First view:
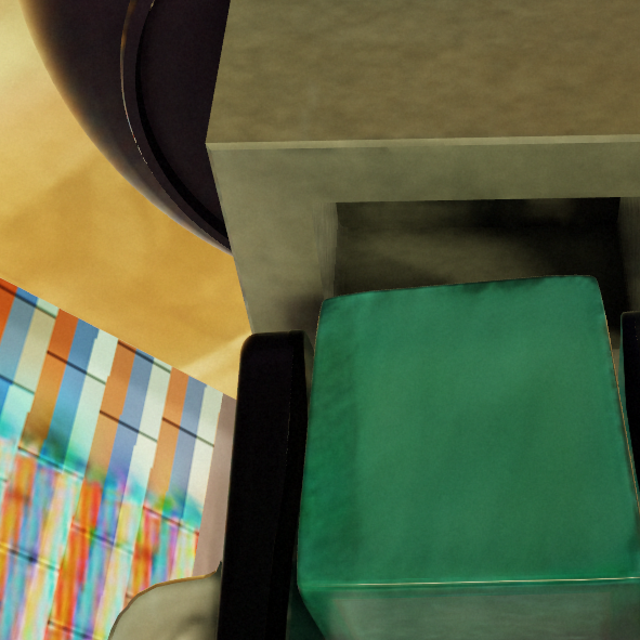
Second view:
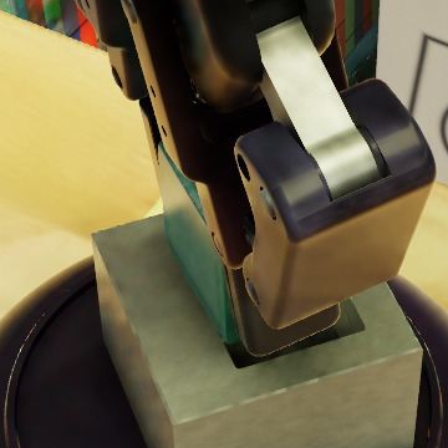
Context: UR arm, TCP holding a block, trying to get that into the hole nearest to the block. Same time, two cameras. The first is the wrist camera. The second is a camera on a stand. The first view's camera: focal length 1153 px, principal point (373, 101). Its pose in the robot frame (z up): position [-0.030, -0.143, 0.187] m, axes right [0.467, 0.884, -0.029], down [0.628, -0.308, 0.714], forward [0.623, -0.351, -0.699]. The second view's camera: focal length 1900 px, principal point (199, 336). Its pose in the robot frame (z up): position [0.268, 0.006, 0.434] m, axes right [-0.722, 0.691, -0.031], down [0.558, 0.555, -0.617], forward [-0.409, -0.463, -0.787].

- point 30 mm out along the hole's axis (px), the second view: (270, 195)
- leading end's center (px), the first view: (468, 333)
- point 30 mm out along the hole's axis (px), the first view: (494, 522)
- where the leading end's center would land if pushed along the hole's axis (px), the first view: (467, 305)

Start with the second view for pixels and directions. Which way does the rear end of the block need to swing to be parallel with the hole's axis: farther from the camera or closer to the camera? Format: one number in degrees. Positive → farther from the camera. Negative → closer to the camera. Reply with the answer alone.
+1
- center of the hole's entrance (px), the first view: (483, 281)

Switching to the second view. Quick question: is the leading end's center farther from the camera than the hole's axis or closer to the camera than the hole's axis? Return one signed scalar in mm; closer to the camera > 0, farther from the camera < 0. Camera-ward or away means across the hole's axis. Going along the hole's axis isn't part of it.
0
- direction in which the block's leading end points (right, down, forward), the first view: [0.02, -0.76, 0.65]
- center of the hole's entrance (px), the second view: (270, 285)

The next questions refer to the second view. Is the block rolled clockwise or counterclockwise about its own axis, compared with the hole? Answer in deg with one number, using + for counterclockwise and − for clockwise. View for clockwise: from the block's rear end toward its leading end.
+6

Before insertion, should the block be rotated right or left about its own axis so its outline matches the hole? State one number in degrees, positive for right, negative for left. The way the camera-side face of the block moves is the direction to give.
-6
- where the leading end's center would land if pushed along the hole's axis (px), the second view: (246, 285)
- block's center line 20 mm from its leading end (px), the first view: (474, 494)
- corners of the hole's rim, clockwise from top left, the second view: (177, 242), (302, 206), (367, 330), (235, 370)
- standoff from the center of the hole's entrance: 4 mm
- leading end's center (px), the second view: (245, 274)
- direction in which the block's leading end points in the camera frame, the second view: [0.09, 0.60, 0.80]
